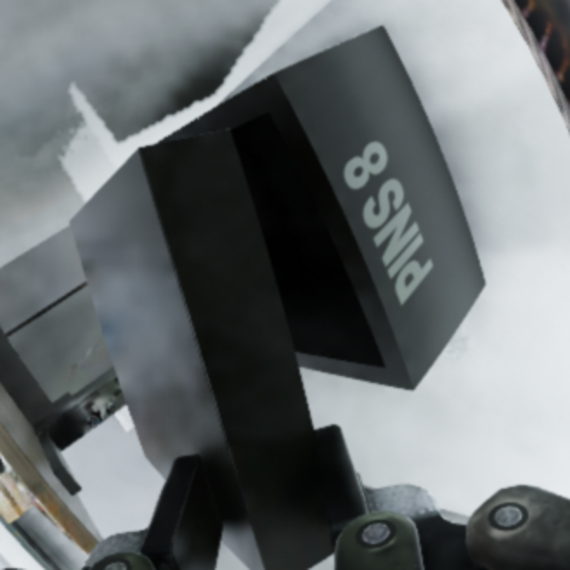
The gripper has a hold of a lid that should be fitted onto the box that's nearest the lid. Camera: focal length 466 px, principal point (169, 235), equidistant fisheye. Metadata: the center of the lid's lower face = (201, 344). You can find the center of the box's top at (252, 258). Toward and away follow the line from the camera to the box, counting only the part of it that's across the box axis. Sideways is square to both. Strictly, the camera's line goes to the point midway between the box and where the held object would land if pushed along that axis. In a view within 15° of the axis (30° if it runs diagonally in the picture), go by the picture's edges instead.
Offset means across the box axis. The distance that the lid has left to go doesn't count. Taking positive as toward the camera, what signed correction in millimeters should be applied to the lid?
-7.5 mm
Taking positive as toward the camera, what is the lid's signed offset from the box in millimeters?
+7.5 mm
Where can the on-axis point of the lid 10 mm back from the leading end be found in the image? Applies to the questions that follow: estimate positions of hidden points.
(170, 356)
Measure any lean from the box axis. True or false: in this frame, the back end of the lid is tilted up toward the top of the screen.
True
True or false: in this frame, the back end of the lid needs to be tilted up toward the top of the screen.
False
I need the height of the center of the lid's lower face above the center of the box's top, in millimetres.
36.0
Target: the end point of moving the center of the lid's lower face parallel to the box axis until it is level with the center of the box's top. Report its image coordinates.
(282, 278)
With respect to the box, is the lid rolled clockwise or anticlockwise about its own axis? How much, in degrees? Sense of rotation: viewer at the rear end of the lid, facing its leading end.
3° anticlockwise
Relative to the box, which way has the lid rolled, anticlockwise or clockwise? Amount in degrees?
3° anticlockwise
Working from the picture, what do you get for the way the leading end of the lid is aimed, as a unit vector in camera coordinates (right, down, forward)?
[0.90, -0.27, 0.35]
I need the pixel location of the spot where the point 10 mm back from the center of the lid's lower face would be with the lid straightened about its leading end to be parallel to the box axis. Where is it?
(175, 364)
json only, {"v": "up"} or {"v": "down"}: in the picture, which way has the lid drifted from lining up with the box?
{"v": "down"}
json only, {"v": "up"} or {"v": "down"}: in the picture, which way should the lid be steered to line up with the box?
{"v": "up"}
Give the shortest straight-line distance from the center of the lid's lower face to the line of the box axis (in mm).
13.6
